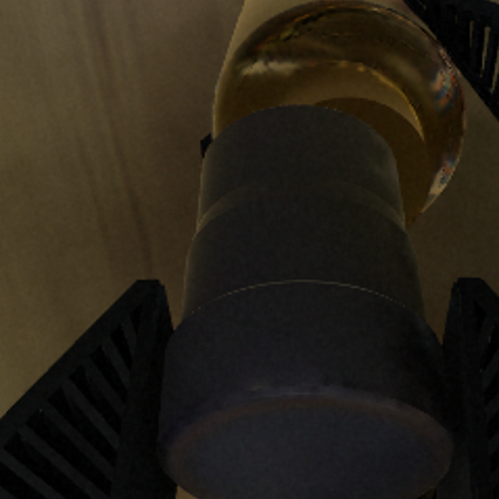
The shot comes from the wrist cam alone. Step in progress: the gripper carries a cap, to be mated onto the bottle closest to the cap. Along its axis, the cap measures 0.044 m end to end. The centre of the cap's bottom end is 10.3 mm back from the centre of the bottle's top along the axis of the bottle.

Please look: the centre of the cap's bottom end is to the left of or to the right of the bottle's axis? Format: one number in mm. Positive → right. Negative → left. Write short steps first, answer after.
Leading end at [299, 173], bottle at [347, 177]
Gap along the axis ≈ 10.3 mm
Pushed straight on, it lands at [299, 150]
Its miss has a component of 45.5 px left
Scale that way ≈ 6.8 px/mm
Offset = 45.5 / 6.8 = 6.7 mm
Answer: -6.7

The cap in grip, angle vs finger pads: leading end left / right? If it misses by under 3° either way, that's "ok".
ok

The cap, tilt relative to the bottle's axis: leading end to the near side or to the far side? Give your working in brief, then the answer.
If it were straight, the cap would be seen about 19° from end-on
It's seen about 47° from end-on
Its tail end leans 47 - 19 = 28° to the far side, so its leading end points to the near side
Answer: near side

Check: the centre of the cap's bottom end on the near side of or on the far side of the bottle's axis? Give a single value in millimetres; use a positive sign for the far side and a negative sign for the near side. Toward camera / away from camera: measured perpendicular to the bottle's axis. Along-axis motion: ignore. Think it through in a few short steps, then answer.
Leading end at [299, 173], bottle at [347, 177]
Gap along the axis ≈ 10.3 mm
Pushed straight on, it lands at [299, 150]
Its miss has a component of 29.7 px to the near side
Scale that way ≈ 6.42 px/mm
Offset = 29.7 / 6.42 = 4.6 mm
Answer: -4.6

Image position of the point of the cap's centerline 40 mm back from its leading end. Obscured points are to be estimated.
[301, 434]

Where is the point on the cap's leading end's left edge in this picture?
[202, 179]

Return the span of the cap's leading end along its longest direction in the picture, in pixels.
195 px

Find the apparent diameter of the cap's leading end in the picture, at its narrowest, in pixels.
132 px

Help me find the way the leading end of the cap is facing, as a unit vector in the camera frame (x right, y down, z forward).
[0.04, -0.85, 0.53]

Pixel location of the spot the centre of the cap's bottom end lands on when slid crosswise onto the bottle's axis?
[350, 202]
